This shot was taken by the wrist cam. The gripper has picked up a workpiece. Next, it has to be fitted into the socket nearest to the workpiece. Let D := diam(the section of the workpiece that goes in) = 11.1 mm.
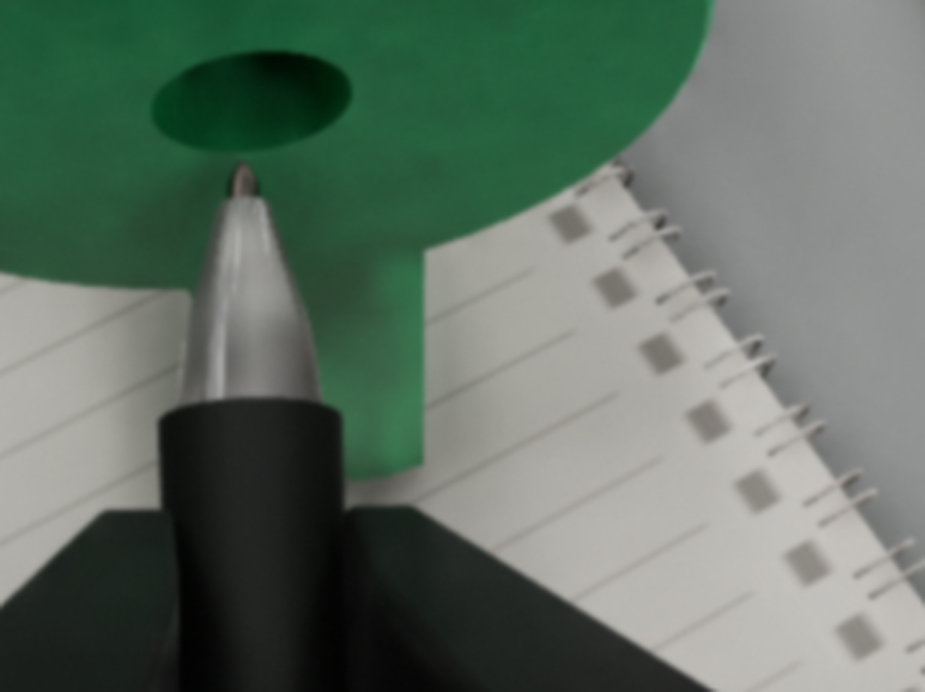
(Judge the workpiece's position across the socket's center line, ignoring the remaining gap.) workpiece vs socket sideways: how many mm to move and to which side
1 mm, right
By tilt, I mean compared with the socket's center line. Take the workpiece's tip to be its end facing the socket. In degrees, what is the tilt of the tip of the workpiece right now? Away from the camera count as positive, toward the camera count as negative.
-5°
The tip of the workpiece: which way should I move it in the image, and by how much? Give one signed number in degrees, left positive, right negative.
5°
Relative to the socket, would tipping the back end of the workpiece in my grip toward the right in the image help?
Yes
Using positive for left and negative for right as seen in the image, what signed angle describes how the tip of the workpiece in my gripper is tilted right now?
-5°
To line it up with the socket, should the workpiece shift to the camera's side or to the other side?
the camera's side
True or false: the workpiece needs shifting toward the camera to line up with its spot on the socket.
True
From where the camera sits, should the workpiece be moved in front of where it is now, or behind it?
in front
